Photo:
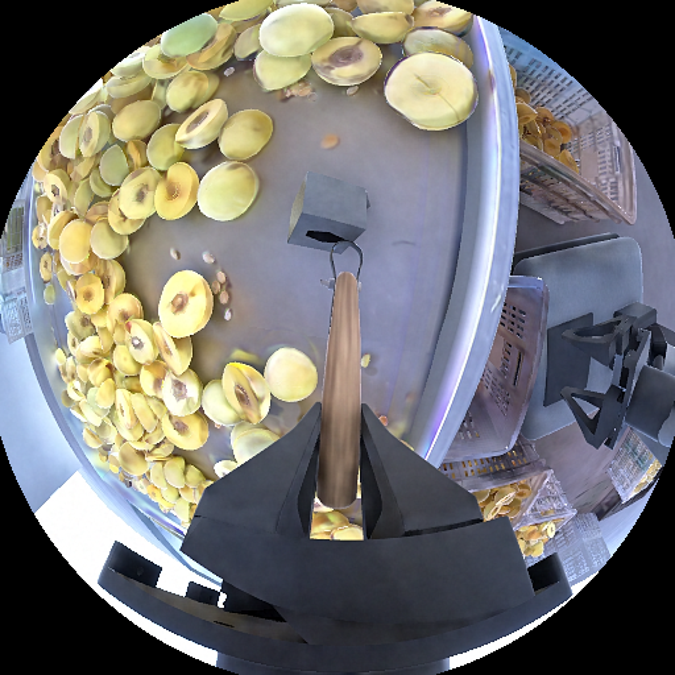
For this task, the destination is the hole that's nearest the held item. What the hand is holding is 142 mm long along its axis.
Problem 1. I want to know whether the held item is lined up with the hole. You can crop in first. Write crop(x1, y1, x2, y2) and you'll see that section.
crop(270, 200, 430, 360)
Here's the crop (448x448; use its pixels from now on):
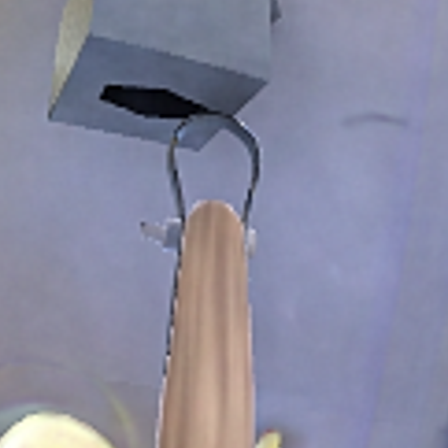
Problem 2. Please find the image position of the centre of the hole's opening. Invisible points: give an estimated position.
[154, 103]
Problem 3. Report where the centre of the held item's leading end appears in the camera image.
[215, 117]
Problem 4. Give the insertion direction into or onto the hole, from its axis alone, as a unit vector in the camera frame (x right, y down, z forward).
[0.03, -0.99, 0.14]
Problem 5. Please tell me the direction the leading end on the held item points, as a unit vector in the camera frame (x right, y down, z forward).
[0.04, -0.96, 0.27]
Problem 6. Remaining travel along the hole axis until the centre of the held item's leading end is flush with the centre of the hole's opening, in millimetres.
3.2 mm
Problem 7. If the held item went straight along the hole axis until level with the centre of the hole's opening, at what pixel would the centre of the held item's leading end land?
[216, 104]
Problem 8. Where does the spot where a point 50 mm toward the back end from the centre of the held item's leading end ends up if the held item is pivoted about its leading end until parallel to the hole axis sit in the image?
[210, 347]
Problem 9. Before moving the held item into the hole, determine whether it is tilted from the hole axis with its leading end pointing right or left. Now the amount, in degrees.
right, 1°
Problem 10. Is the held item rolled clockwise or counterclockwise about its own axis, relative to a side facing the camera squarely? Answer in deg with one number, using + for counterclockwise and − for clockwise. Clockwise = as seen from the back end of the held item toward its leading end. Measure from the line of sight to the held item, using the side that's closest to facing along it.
-10
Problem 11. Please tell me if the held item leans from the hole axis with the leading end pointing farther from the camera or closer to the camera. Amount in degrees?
farther, 8°
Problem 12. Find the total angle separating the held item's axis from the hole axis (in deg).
8°
